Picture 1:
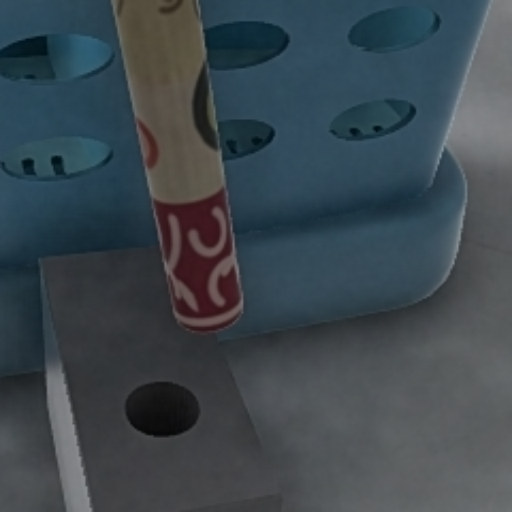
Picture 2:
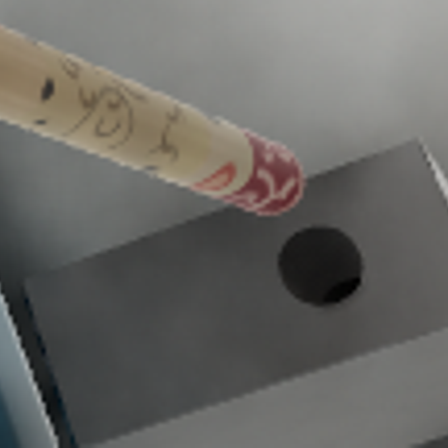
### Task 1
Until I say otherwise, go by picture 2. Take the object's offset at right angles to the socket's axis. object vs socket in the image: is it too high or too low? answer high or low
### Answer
high
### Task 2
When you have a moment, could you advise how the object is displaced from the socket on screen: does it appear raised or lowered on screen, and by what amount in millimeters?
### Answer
Raised, 5 mm
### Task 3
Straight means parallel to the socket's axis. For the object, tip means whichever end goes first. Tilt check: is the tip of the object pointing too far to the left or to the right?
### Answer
right
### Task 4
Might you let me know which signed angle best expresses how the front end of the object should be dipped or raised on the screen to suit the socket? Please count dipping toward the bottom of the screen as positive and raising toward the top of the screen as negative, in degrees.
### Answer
+11.3°
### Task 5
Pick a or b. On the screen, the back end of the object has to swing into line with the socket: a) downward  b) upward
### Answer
b
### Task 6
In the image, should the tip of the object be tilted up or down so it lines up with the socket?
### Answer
down
